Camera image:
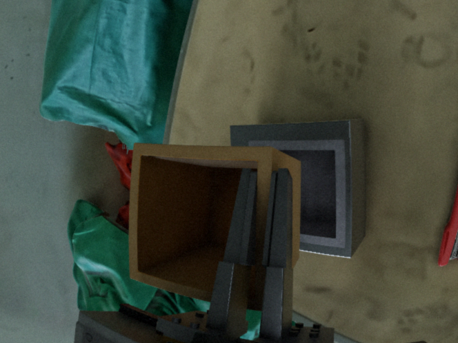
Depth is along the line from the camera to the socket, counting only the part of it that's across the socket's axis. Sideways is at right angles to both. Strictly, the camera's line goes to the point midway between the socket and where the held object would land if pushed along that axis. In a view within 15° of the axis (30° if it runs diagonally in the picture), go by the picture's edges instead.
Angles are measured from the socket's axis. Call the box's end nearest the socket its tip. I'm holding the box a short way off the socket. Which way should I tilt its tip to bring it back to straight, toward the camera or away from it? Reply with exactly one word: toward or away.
toward
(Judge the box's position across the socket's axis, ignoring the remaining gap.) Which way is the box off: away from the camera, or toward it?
away
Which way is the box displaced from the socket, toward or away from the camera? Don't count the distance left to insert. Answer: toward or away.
away
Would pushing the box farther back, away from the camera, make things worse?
Yes
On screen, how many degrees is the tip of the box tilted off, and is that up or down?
2°, down
